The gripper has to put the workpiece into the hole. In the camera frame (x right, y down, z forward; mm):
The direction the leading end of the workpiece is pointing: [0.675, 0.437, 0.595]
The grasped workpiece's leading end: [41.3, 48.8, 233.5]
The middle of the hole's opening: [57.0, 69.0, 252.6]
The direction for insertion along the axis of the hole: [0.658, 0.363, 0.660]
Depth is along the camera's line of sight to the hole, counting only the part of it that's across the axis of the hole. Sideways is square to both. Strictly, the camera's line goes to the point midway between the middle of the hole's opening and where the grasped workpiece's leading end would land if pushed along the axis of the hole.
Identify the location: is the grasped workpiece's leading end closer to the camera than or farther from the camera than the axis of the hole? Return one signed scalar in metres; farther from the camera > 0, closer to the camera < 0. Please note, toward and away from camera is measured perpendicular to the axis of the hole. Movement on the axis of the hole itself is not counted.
-0.0009
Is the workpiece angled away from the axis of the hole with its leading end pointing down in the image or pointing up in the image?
down
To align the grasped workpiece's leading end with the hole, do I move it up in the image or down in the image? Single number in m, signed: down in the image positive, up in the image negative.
+0.0101
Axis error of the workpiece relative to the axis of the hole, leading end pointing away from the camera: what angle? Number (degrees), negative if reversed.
-4
